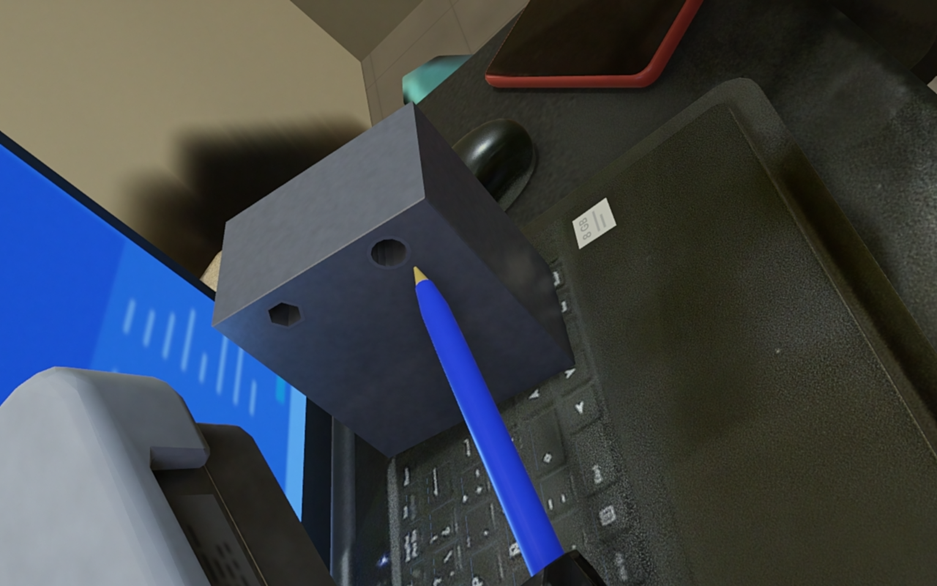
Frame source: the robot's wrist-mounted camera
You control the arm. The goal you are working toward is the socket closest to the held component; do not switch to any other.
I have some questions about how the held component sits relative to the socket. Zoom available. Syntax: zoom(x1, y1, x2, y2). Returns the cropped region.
zoom(320, 190, 460, 330)
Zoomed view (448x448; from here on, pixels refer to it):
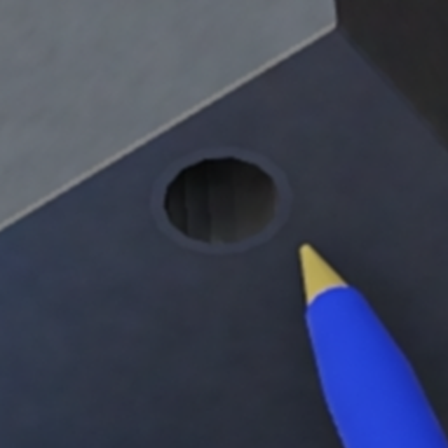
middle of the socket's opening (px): (221, 201)
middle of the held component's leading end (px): (305, 249)
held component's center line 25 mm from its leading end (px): (376, 406)
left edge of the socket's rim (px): (163, 206)
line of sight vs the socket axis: 41°
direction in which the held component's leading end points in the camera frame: [-0.30, -0.61, 0.73]
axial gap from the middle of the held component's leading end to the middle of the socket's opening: 10.3 mm
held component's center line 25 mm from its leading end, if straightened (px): (324, 427)
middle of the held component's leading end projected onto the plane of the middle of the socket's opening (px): (298, 182)

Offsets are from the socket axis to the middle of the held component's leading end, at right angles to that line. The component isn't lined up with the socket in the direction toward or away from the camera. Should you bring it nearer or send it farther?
Farther

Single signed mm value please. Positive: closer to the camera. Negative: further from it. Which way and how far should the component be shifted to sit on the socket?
-1.7

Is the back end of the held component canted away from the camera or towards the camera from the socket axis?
towards

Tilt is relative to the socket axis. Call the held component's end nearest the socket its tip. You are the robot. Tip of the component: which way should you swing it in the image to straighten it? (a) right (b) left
a

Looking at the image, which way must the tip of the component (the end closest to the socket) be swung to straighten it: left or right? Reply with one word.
right
